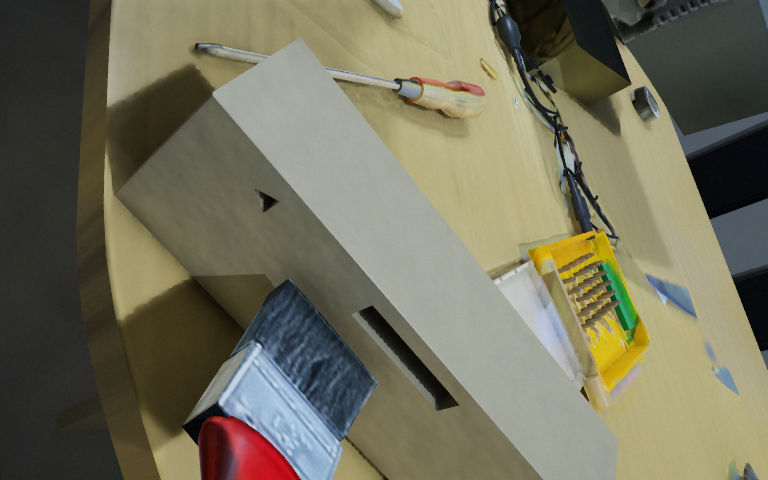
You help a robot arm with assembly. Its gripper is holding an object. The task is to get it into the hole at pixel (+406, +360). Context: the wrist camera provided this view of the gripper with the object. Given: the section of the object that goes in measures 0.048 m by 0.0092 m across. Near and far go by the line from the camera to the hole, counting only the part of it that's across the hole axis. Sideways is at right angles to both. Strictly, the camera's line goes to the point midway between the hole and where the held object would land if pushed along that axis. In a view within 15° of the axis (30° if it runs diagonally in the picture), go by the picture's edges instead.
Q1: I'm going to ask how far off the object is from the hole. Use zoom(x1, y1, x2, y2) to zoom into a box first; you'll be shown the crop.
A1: zoom(110, 20, 570, 480)
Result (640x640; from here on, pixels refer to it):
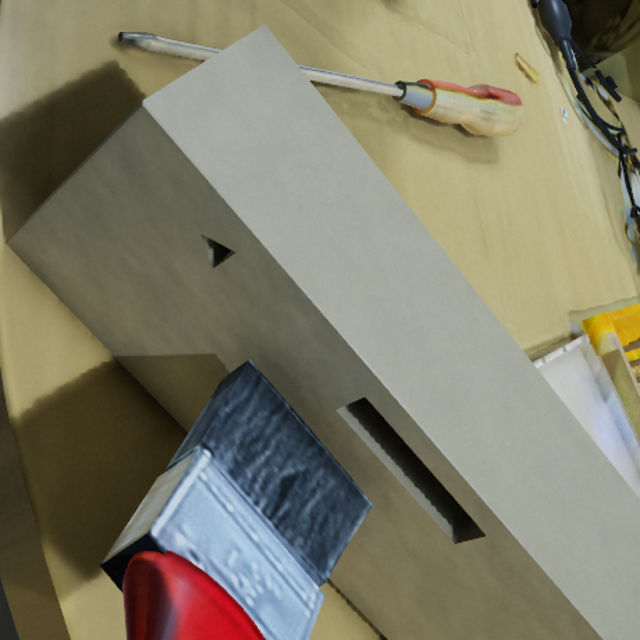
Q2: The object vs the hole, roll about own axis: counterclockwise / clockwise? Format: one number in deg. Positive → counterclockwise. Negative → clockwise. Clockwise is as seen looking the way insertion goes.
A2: 2
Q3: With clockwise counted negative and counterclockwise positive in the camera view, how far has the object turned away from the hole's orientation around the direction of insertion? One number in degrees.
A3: +2°
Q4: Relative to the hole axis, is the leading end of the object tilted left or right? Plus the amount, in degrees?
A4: Left, 5°
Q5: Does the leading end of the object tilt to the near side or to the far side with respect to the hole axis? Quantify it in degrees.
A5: Far side, 23°
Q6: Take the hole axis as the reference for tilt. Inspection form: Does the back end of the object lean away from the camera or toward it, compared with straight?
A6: The back end leans 23° toward the camera.
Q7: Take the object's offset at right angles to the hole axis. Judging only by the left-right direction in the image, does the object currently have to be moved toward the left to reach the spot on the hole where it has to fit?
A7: No
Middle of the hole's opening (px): (412, 473)
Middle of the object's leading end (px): (299, 441)
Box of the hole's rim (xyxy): [335, 396, 487, 544]
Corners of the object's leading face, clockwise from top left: (223, 378), (250, 357), (373, 504), (346, 522)
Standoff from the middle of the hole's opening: 0.76 cm
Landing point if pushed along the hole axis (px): (312, 421)
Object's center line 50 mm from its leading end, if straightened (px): (190, 611)
